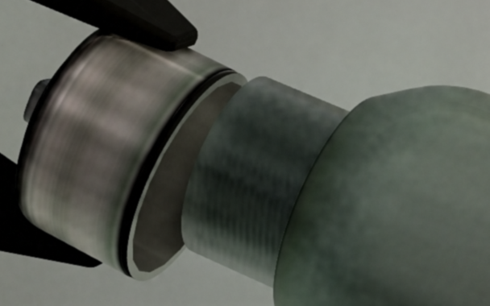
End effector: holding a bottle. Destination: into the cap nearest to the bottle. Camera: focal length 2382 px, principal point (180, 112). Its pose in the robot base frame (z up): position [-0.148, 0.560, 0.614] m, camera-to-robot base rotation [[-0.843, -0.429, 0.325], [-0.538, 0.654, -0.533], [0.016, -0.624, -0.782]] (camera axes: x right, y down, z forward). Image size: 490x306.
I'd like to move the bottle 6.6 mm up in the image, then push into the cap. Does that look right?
Not yet. That move goes the wrong way. Swing the bottle's rear end 3° down in the image and 3° away from the camera, pivoting on its leading end. Shift the bottle 6.6 mm down in the image. Then guide it straight in.
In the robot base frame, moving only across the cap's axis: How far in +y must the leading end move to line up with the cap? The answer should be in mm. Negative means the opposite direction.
+5.6
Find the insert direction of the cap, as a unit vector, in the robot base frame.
[1.00, 0.00, 0.00]
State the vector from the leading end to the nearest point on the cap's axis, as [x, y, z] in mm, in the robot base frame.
[0.0, 5.6, -3.5]
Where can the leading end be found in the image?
(230, 164)
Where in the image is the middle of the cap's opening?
(190, 177)
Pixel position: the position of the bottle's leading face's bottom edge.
(191, 251)
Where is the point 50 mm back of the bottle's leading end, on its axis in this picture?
(432, 252)
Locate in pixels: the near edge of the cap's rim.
(159, 162)
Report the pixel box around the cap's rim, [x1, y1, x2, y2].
[132, 82, 245, 271]
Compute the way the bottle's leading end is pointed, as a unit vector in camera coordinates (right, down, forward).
[-0.85, -0.37, 0.37]
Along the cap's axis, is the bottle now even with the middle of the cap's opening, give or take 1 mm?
No
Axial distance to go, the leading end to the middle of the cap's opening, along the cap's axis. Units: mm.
6.9 mm
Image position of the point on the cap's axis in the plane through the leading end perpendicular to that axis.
(216, 191)
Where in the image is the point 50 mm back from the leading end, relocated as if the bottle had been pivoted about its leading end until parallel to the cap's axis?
(428, 266)
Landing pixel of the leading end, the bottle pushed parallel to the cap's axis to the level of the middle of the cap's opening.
(203, 151)
